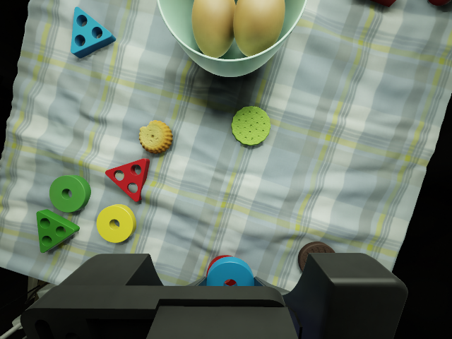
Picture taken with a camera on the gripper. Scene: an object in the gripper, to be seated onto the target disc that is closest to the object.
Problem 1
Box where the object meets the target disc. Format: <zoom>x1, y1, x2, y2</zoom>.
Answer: <zoom>160, 190, 280, 310</zoom>
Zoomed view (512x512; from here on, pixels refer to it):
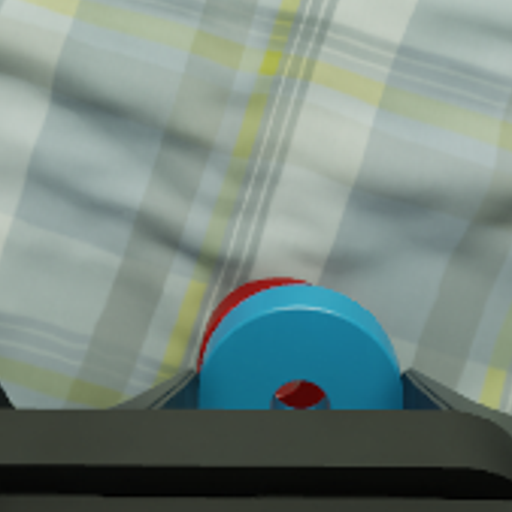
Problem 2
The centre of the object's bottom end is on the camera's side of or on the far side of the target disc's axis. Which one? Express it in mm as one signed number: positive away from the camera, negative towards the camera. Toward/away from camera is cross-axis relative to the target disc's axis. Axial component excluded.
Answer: -22.4
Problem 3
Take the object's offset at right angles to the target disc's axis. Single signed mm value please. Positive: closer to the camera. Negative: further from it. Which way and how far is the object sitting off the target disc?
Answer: 22.4
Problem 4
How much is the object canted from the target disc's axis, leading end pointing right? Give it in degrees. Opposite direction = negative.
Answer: -1
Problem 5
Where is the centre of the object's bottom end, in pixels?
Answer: (300, 380)
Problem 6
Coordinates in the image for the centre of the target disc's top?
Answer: (278, 373)
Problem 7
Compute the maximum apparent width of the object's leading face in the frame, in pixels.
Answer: 201
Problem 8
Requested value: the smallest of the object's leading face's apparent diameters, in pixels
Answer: 193
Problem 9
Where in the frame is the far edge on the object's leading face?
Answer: (296, 477)
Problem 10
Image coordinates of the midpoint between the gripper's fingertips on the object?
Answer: (296, 388)
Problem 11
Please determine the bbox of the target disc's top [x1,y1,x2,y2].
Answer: [196, 293, 361, 452]
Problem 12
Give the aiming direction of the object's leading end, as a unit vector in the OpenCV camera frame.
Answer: [0.02, -0.03, 1.00]
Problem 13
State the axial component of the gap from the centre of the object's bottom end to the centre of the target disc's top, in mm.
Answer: 29.4
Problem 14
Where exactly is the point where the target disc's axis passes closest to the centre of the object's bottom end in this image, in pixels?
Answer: (273, 474)
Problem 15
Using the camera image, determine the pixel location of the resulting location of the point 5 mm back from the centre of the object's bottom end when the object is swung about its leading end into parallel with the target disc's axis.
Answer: (299, 398)
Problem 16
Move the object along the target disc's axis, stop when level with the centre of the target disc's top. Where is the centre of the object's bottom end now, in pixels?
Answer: (301, 295)
